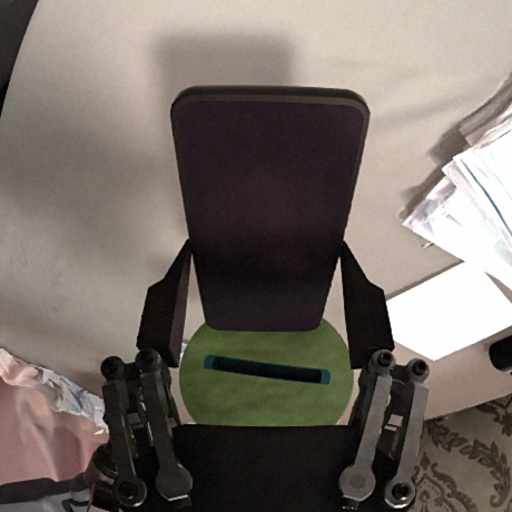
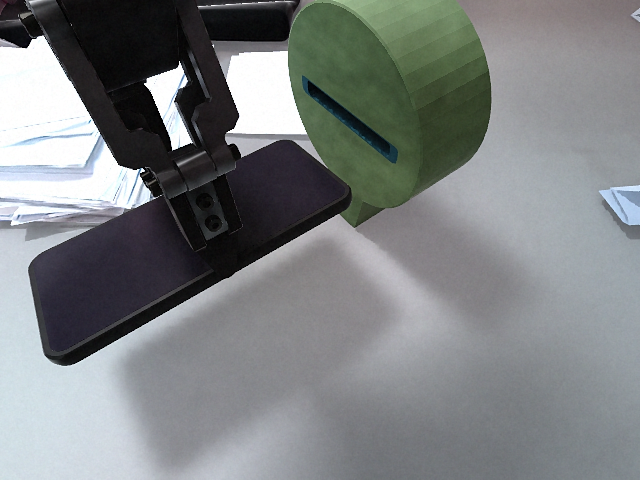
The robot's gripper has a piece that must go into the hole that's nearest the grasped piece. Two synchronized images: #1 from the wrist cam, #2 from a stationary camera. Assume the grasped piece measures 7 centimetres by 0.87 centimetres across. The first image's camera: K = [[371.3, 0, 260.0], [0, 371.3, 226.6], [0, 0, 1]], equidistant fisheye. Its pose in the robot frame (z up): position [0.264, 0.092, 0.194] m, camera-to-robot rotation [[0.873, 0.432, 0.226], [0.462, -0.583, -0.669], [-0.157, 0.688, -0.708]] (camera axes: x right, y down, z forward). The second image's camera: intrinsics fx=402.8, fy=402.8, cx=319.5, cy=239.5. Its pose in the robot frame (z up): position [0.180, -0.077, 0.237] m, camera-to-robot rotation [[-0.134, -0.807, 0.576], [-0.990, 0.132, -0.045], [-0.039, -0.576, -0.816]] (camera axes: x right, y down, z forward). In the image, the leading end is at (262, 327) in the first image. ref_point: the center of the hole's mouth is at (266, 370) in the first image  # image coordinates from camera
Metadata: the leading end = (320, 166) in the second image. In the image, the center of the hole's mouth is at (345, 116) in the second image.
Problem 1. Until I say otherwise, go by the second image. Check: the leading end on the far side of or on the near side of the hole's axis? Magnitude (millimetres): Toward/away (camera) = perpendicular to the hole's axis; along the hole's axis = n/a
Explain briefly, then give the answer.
The second image: leading end at (320, 166), hole at (345, 116)
The first image: leading end at (262, 327), hole at (266, 370)
Let g be the gap along the axis, d the offset away from the second image's camera, and s the offset downward in the second image
s ≈ 17.2 mm
In the second image it looks 23.5 mm out along the axis: 0.87 g + 0.5 d - 0.02 s = 23.5
In the first image it looks -2.3 mm across the axis (right is positive): 0.78 d - 0.63 s = -2.3
Solving: g = 21.1 mm, d = 10.9 mm
So: Far side, 10.9 mm

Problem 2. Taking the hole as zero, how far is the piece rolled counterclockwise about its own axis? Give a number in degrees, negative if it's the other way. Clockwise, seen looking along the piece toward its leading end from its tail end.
9

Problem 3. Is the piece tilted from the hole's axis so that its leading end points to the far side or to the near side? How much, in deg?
Near side, 1°

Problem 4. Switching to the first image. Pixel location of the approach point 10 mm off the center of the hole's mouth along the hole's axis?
(266, 363)

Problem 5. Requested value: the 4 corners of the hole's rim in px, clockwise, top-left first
(214, 355), (322, 370), (321, 383), (211, 368)

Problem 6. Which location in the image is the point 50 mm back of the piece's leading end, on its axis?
(264, 278)

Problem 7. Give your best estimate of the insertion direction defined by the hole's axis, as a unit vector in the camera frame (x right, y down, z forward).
[0.01, 0.72, 0.70]

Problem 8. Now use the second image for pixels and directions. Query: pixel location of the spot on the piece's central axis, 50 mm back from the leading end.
(241, 207)

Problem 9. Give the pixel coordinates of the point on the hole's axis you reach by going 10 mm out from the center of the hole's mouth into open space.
(330, 124)

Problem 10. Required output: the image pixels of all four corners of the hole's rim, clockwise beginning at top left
(307, 79), (390, 144), (388, 159), (308, 93)

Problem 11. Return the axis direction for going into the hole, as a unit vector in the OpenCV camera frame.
[0.80, -0.50, 0.32]

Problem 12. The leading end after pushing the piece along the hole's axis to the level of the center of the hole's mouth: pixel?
(350, 149)

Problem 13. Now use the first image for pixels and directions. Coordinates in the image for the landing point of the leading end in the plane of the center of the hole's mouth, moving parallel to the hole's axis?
(263, 342)

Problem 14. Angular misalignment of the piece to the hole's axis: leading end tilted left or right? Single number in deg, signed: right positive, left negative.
-2

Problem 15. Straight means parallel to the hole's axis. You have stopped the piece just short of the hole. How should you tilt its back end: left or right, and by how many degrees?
Left, 2°
